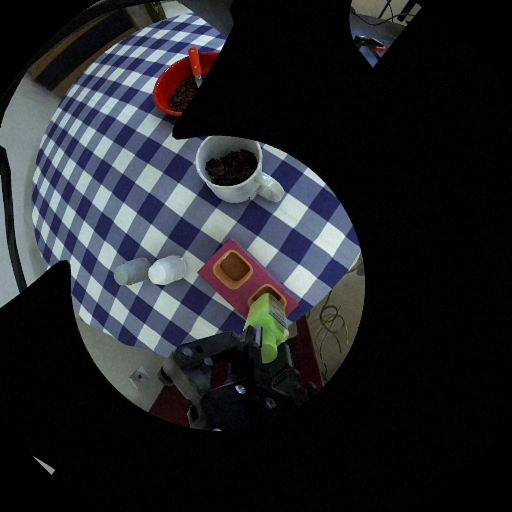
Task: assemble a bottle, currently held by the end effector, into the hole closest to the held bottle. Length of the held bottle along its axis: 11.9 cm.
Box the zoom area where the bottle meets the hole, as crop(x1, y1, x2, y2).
crop(210, 260, 330, 380)
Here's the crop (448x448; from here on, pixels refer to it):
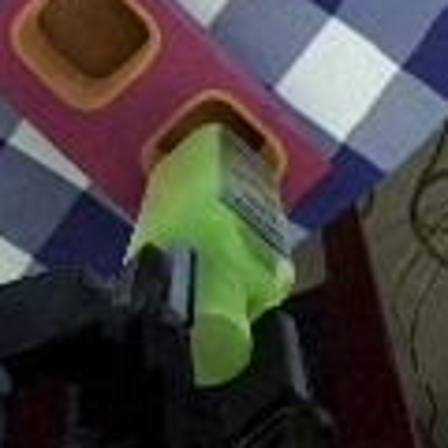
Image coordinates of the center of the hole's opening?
x=214, y=160
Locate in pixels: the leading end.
x=213, y=182
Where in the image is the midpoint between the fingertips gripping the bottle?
x=209, y=302
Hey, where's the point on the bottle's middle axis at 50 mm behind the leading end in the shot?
x=211, y=239
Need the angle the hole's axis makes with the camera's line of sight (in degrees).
19 degrees
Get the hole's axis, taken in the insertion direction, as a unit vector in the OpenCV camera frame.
[0.00, -0.09, 1.00]
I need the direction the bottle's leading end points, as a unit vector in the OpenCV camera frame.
[0.06, -0.11, 0.99]
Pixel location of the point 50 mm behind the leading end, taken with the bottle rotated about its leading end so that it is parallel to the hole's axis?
x=220, y=236
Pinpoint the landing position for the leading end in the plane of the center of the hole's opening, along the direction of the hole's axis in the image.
x=212, y=179
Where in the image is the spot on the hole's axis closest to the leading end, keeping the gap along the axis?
x=214, y=163
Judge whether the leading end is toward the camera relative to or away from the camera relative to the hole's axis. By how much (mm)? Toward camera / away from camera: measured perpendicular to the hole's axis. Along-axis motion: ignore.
away, 7.4 mm
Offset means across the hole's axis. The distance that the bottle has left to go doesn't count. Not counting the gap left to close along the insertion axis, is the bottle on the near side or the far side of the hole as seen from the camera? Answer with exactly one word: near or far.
far
